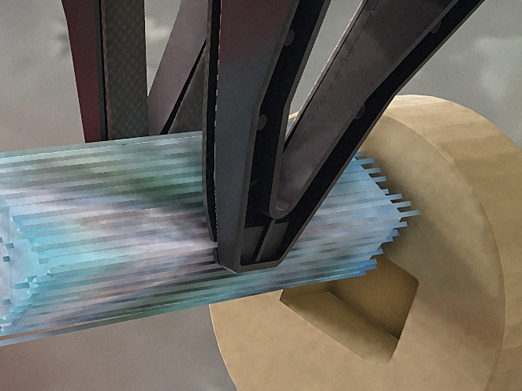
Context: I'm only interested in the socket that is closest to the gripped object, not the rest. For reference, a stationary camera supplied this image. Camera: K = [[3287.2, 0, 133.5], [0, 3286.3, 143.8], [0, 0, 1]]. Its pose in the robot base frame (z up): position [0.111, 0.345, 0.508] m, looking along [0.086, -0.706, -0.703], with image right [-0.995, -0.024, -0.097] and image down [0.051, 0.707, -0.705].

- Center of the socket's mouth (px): (348, 291)
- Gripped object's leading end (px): (355, 196)
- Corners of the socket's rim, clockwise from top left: (311, 208), (421, 280), (386, 374), (278, 301)
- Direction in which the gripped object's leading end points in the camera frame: [0.66, -0.08, 0.75]
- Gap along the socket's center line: 1.3 mm
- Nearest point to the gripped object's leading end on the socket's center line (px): (343, 292)
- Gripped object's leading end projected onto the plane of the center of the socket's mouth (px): (359, 195)
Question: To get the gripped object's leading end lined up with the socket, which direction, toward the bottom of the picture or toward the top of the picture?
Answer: Down
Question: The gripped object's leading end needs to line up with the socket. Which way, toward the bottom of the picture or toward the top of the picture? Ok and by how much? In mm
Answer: 16.7 mm down
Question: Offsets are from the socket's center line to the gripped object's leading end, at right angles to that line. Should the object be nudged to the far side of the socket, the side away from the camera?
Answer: Yes
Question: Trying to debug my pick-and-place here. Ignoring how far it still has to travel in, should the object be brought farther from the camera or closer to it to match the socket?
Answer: Farther
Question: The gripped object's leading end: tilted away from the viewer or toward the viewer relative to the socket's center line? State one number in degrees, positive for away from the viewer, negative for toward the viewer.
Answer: 1
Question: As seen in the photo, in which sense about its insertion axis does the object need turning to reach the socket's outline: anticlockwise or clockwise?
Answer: anticlockwise
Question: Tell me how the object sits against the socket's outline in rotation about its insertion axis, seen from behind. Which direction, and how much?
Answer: Clockwise, 18 degrees
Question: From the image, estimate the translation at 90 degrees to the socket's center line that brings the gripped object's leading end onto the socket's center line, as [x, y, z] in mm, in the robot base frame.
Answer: [2.9, 9.9, -14.5]
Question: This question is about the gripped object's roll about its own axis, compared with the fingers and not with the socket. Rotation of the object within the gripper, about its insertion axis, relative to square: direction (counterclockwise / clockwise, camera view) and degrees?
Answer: clockwise, 23°
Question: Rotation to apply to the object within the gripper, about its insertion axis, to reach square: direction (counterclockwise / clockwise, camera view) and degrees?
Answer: counterclockwise, 23°
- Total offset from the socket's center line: 17.8 mm
